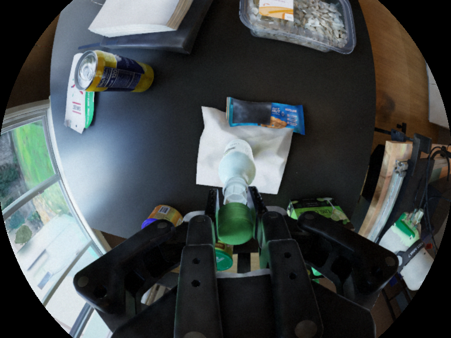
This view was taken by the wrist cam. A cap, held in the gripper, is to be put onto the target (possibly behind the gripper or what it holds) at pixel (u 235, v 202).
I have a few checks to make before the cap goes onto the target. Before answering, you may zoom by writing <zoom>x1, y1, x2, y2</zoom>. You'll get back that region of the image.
<zoom>180, 160, 280, 260</zoom>
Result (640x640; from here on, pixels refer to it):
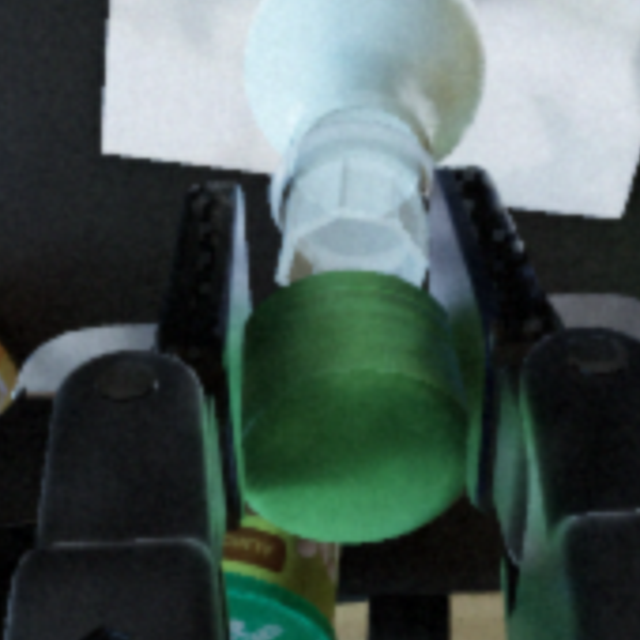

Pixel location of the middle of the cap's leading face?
(347, 362)

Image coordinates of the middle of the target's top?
(351, 272)

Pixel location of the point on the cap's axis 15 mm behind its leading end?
(354, 452)

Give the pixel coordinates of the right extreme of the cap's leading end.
(459, 361)

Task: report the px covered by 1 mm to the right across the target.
7.4

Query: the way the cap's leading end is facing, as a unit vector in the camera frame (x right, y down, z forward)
[0.00, -0.36, 0.93]

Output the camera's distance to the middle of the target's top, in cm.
13.7 cm

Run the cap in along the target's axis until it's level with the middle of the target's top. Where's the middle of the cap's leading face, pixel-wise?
(355, 247)

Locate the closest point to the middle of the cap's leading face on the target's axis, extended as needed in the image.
(343, 387)

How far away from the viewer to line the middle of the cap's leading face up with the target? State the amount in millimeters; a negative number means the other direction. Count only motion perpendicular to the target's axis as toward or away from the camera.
4.0

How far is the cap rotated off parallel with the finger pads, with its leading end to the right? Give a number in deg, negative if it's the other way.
0

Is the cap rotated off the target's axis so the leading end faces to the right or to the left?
left
